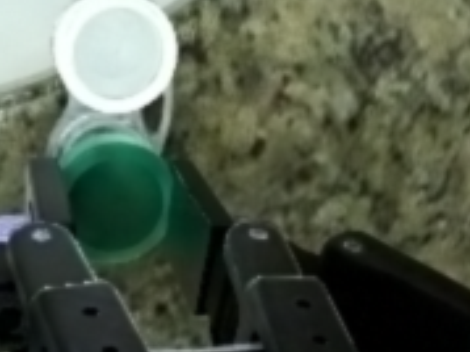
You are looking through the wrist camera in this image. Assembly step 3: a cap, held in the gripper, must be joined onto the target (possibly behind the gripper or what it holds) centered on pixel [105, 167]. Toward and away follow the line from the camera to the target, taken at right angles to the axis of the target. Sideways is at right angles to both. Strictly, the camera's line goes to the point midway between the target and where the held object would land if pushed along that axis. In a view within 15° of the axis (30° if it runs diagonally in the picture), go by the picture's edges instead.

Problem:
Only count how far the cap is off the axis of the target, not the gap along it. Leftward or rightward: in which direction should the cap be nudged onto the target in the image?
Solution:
Rightward
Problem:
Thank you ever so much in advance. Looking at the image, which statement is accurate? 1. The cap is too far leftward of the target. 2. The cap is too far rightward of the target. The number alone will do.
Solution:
1
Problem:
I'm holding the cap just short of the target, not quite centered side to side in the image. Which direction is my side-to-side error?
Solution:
Leftward.
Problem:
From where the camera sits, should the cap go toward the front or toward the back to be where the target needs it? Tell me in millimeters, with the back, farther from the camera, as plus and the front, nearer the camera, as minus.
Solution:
-1.5 mm
